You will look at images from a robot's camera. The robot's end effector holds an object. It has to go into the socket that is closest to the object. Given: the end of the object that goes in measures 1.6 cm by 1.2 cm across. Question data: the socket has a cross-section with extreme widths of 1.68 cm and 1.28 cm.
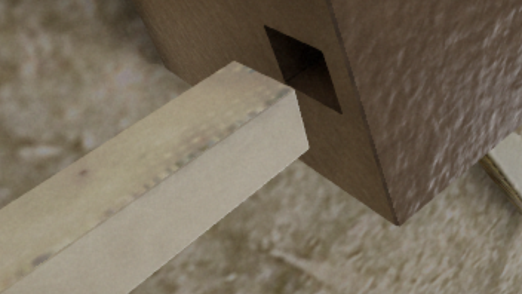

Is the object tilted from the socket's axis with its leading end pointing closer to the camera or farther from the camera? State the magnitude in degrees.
4.3° farther

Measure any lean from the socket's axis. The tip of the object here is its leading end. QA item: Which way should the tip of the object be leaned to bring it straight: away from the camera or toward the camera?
The tip should be leaned 4.3° toward the camera.

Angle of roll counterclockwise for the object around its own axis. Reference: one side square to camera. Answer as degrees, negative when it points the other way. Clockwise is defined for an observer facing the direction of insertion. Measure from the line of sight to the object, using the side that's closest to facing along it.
-35.8

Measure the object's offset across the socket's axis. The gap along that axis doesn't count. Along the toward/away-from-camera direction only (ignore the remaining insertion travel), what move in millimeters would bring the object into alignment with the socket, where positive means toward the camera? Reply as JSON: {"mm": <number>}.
{"mm": -3.9}

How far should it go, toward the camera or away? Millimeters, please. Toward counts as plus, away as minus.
-3.9 mm

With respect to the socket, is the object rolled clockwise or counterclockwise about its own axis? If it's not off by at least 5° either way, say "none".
none

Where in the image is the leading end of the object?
(273, 101)

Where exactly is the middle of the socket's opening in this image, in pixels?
(302, 68)

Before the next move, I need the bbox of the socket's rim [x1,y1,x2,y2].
[262, 24, 343, 115]

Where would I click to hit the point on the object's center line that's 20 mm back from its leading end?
(168, 174)

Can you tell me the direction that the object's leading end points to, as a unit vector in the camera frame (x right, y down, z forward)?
[0.75, -0.53, 0.40]

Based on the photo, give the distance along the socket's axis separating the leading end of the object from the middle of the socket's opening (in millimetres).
8.8

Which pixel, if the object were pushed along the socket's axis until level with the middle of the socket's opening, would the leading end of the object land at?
(315, 72)

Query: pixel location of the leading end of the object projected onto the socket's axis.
(260, 97)
